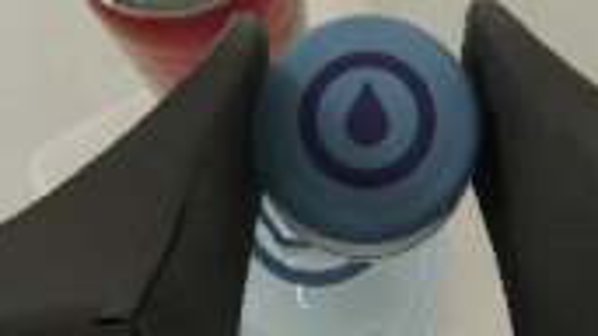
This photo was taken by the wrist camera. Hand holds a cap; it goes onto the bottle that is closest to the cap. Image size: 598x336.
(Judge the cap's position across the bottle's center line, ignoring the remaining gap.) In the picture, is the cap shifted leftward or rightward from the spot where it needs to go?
It's shifted rightward.
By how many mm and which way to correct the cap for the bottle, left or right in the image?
9.0 mm left
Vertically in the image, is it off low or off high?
Low
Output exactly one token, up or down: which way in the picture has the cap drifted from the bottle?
down
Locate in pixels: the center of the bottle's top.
x=315, y=178
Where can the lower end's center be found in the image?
x=366, y=143
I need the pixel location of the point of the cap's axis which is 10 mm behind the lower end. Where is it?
x=366, y=123
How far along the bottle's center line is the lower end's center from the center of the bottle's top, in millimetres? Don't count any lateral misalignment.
Hard to tell when looking along the axis: probably 23 to 39 mm. A look from the side would settle it.
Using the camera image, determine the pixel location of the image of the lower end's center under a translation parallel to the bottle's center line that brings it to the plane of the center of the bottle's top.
x=364, y=190
